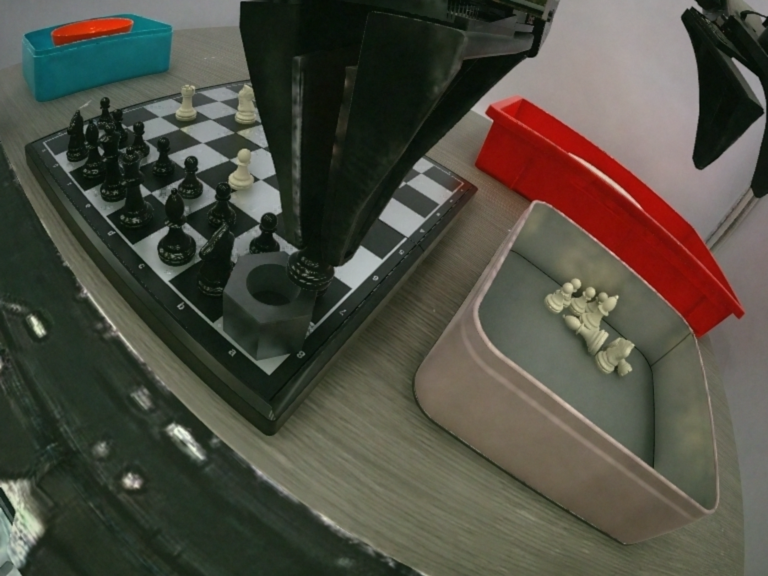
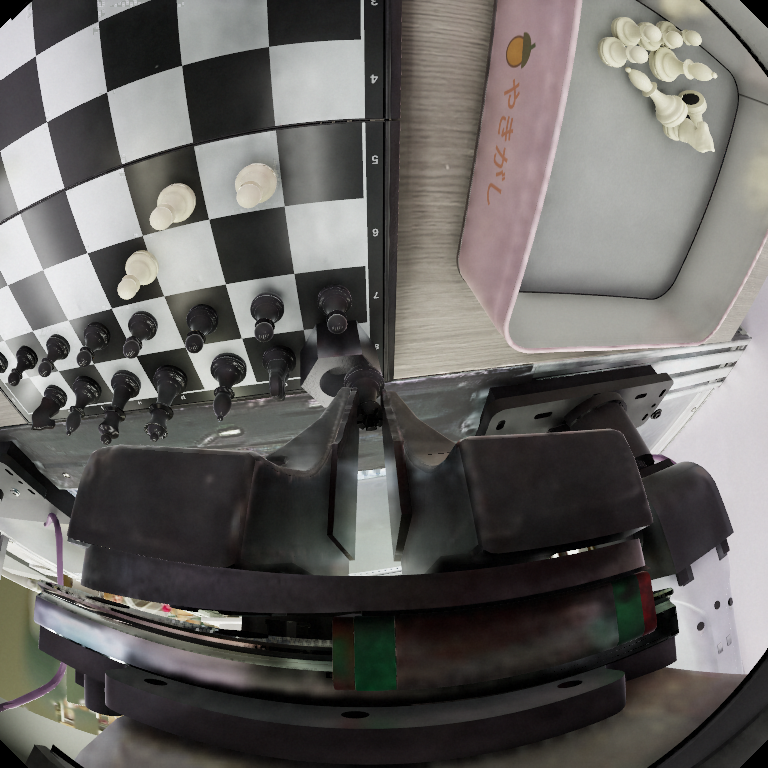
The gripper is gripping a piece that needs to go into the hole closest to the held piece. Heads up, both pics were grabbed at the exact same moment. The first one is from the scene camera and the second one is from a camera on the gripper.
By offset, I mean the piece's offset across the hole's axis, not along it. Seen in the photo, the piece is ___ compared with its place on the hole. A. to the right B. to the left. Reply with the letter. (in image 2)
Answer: A
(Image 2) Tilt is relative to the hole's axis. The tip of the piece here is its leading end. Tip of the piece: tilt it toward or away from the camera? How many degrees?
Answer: Toward, 10.7°
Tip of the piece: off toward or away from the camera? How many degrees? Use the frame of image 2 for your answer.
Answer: Away, 10.7°
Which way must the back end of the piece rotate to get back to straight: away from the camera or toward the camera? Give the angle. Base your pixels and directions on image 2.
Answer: Away from the camera, 10.7°
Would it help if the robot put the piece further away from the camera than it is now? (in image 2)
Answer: Yes
